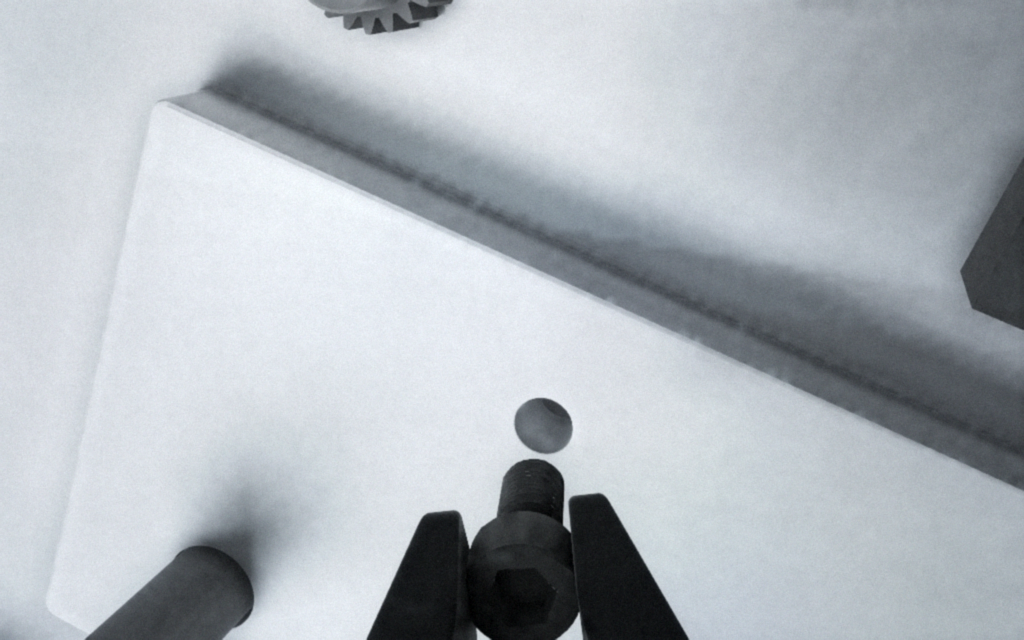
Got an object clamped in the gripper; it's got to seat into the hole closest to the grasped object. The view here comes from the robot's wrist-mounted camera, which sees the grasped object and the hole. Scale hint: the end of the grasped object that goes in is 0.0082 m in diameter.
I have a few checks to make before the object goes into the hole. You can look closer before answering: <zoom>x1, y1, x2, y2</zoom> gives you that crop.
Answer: <zoom>360, 280, 720, 640</zoom>
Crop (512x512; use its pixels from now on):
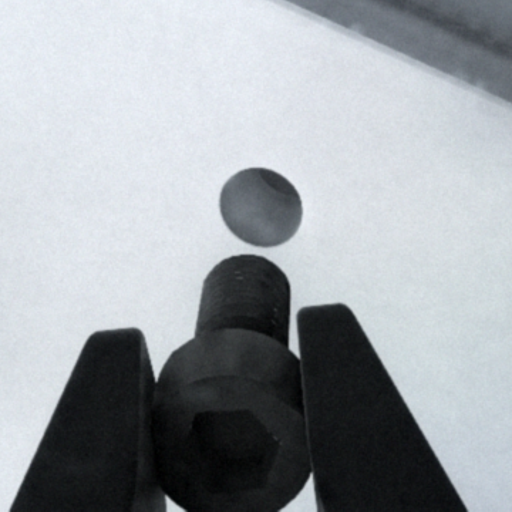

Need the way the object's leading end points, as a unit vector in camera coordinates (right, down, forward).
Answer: [0.06, -0.27, 0.96]

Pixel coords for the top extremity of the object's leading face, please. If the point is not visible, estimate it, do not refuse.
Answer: x=247, y=250

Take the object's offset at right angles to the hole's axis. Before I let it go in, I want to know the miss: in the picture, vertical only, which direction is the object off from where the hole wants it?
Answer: Up

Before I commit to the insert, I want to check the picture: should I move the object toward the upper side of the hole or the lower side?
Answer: Move it toward the lower side in the picture.

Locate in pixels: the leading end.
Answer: x=246, y=292

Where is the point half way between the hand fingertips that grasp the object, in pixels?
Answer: x=211, y=355

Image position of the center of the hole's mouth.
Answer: x=260, y=207

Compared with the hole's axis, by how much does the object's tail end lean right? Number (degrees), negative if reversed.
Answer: 13

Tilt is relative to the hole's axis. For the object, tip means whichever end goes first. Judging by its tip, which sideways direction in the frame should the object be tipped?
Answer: Right

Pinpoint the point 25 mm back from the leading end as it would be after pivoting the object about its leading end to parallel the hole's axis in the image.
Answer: x=159, y=436

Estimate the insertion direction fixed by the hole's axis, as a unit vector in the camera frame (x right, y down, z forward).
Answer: [0.29, -0.31, 0.91]

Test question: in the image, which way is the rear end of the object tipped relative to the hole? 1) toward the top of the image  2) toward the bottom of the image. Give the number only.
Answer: 1

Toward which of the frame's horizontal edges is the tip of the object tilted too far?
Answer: Toward the bottom edge

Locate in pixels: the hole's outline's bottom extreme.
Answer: x=260, y=246

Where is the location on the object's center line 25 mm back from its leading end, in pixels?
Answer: x=231, y=429

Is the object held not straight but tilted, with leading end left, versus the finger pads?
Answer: No

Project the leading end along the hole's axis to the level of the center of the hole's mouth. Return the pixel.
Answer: x=303, y=197
